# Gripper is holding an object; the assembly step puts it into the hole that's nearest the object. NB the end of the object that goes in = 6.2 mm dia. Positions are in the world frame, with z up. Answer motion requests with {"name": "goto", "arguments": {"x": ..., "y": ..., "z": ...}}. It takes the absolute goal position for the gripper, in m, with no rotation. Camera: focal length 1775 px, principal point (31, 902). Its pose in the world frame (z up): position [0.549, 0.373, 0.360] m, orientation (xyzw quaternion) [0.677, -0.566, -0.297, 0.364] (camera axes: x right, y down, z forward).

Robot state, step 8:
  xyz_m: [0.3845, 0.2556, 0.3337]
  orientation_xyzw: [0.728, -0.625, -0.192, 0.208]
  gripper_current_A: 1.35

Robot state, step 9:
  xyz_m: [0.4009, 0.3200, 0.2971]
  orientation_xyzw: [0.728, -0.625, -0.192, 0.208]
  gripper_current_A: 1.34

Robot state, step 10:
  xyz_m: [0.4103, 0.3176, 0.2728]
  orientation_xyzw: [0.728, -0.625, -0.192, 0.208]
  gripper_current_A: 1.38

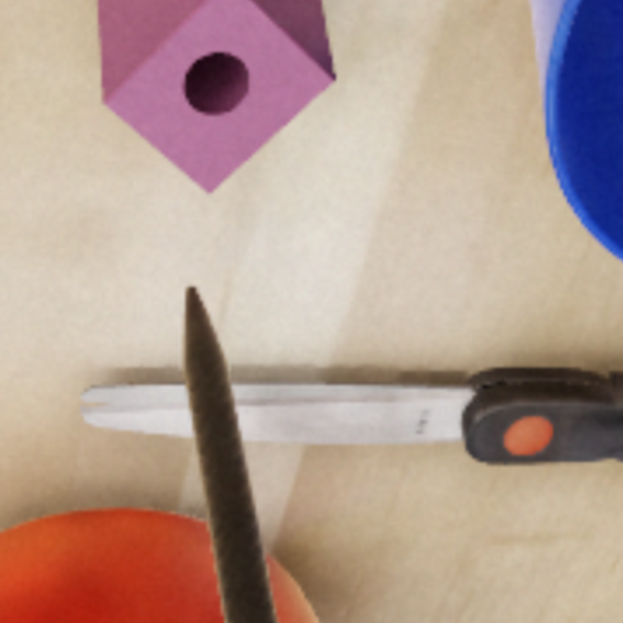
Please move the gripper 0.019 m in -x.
{"name": "goto", "arguments": {"x": 0.3913, "y": 0.3176, "z": 0.2728}}
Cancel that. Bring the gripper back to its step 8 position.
{"name": "goto", "arguments": {"x": 0.3845, "y": 0.2556, "z": 0.3337}}
